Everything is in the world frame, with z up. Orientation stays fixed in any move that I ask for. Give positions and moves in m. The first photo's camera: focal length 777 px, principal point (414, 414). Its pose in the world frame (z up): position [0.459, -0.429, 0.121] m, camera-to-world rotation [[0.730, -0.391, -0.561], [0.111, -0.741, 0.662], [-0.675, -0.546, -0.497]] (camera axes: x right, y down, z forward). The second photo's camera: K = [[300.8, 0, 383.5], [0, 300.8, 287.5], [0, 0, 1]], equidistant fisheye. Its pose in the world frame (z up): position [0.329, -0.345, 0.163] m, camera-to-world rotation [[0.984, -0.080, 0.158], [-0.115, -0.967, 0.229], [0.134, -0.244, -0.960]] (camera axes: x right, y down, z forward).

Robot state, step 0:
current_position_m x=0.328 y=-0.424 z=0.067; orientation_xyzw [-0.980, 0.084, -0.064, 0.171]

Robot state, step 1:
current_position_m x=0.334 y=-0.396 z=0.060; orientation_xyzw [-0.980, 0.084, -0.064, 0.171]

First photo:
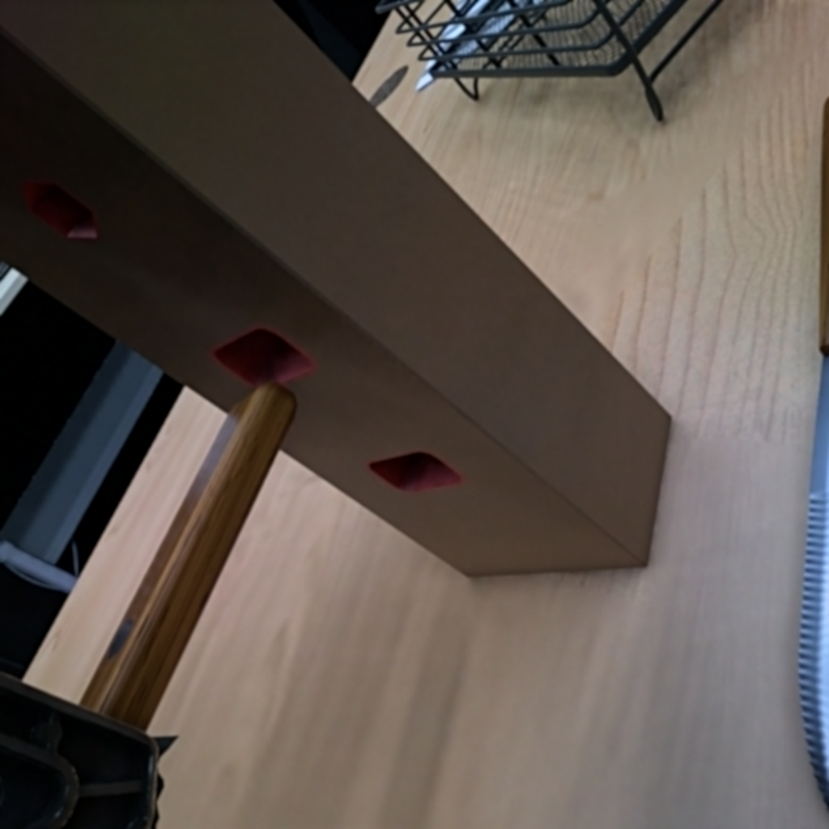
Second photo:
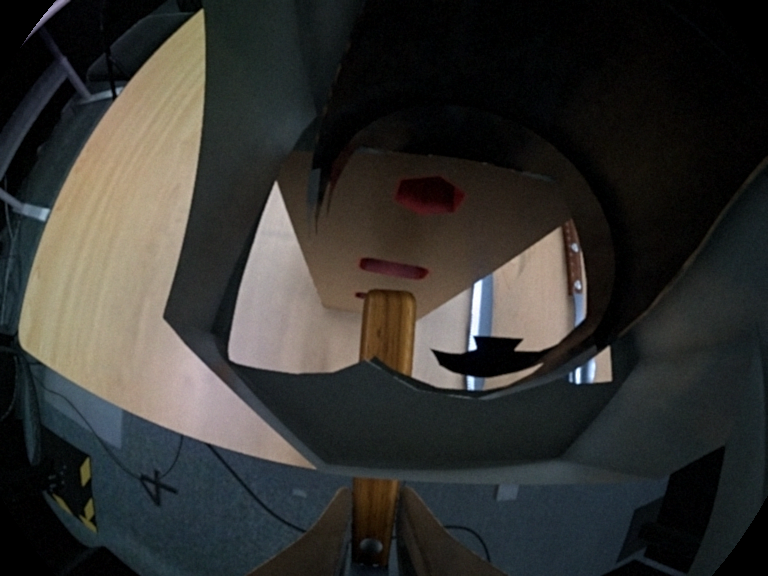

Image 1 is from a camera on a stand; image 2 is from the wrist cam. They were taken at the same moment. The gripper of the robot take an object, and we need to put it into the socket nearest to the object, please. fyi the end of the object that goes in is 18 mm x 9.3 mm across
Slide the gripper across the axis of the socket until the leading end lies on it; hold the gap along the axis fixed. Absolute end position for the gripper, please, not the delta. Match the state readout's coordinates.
x=0.333 y=-0.396 z=0.065

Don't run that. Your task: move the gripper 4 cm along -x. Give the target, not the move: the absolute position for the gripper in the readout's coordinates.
x=0.294 y=-0.396 z=0.060
